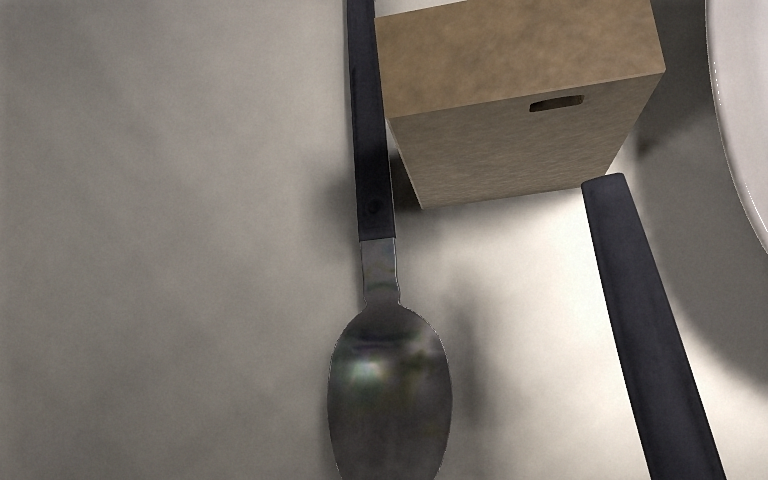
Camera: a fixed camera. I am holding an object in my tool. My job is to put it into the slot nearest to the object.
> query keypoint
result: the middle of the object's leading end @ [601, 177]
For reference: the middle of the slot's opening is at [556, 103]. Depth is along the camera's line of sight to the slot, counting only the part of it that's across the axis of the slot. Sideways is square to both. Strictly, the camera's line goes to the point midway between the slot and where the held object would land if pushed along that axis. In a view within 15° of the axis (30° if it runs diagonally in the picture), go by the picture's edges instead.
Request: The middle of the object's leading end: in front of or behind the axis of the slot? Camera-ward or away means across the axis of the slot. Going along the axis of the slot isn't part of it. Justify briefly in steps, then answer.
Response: Leading end at [601, 177], slot at [556, 103]
Gap along the axis ≈ 18.2 mm
Pushed straight in, it lands at [585, 100]
Its miss has a component of 4.5 px away from the viewer
Scale that way ≈ 1.83 px/mm
Offset = 4.5 / 1.83 = 2.5 mm
So: Behind
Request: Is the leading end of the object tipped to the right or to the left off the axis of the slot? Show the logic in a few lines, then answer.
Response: Leading end at [601, 177]
50 mm back along its center line: [667, 415]
If it were straight, that would be at [648, 417]
The difference has a component of 17.7 px to the right
At about 5.76 px/mm, that's 17.7 / 5.76 = 3.1 mm
Its tail end leans asin(3.1 / 50) = 4° that way, so its leading end points to the left
So: Left
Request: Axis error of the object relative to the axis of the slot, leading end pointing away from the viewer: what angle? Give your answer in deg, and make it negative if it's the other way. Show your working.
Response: If it were straight, the object would be seen about 73° from end-on
It's seen about 63° from end-on
Its tail end leans 73 - 63 = 10° toward the viewer, so its leading end points away from the viewer
So: 10
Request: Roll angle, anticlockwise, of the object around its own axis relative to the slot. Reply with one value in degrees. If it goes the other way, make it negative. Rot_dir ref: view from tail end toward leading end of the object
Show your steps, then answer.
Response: Across its leading end, its midline runs from [579, 182] to [622, 171]
Matched to the slot, that would run from [579, 180] to [622, 173]
So it's rolled about 12° anticlockwise
So: 12
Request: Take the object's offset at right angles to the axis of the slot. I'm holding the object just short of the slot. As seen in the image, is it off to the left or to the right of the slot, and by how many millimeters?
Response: To the right, 6.1 mm
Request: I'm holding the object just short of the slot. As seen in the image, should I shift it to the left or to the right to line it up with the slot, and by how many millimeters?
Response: To the left, 6.1 mm
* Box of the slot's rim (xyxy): [529, 95, 584, 112]
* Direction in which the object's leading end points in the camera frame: [-0.09, -0.91, 0.41]
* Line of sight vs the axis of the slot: 66°
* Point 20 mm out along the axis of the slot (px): [572, 188]
